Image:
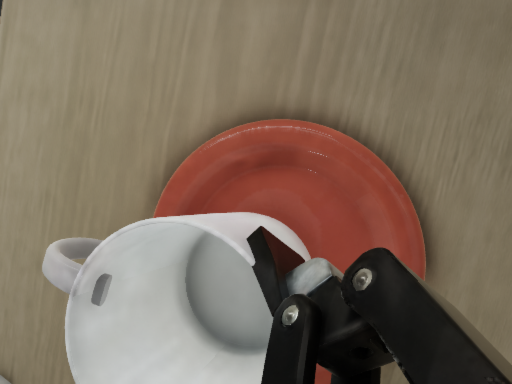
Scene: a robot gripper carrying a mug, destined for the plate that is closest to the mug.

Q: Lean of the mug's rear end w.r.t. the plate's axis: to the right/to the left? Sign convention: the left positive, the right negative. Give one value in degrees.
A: 4
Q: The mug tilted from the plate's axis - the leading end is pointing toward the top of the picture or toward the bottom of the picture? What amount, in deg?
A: Down, 2 degrees
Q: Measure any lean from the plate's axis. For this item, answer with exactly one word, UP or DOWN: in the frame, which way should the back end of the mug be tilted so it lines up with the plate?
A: DOWN
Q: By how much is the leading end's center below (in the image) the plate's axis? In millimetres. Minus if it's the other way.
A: 8
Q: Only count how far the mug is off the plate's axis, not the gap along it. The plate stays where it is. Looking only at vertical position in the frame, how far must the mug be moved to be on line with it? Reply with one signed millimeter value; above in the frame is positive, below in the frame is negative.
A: +8 mm
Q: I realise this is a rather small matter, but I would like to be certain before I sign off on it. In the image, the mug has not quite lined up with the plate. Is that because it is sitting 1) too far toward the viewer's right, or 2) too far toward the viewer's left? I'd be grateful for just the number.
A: 2
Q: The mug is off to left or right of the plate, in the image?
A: Left
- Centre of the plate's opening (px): (276, 262)
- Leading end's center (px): (249, 280)
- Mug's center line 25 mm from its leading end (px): (233, 292)
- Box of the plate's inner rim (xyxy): [168, 146, 397, 374]
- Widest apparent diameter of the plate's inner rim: 235 px
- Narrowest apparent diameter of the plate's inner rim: 223 px
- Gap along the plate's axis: 5 mm
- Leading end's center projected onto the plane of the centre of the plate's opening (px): (251, 277)
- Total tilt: 4 degrees
